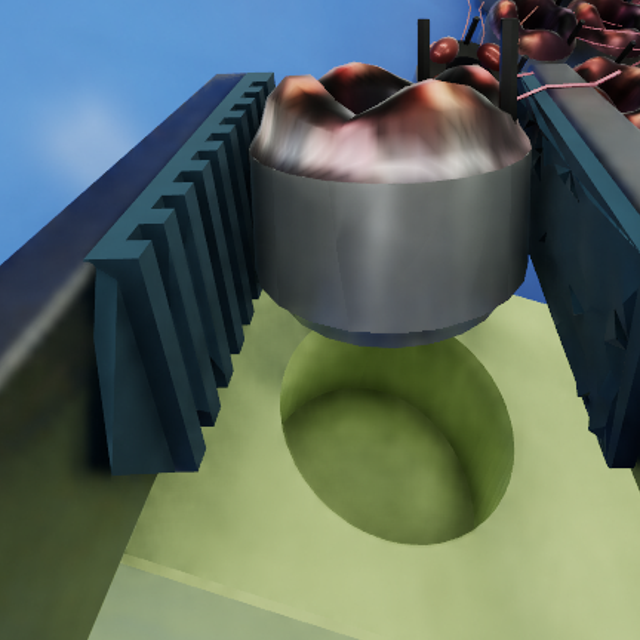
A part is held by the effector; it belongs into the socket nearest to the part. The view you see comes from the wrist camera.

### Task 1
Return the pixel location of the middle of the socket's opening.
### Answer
(399, 400)
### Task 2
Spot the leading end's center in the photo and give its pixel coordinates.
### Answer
(392, 274)
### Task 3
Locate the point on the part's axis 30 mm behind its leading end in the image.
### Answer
(390, 55)
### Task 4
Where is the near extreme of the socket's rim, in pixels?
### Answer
(362, 531)
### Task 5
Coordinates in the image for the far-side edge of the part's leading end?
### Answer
(415, 227)
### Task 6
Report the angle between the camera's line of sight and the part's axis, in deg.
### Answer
60.6°
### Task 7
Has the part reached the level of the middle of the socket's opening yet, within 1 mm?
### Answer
no
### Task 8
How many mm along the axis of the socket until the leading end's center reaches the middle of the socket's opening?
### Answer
25.0 mm
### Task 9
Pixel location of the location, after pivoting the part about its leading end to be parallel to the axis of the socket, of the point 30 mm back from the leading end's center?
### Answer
(455, 70)
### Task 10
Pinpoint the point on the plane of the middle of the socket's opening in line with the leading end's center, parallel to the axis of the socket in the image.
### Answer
(351, 406)
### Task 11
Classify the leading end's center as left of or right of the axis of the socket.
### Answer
left
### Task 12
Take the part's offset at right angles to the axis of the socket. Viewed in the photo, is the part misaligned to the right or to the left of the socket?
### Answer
Left
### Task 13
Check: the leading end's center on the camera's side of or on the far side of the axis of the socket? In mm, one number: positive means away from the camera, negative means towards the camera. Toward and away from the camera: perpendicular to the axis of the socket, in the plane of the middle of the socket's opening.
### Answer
-4.2
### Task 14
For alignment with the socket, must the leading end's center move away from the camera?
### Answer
yes
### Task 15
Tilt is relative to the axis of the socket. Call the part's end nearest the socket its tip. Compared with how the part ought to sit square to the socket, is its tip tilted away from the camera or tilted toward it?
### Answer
Toward it
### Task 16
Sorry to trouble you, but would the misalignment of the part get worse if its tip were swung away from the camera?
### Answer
No
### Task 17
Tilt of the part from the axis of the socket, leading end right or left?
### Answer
right
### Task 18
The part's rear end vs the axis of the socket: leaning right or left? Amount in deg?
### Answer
left, 16.9°
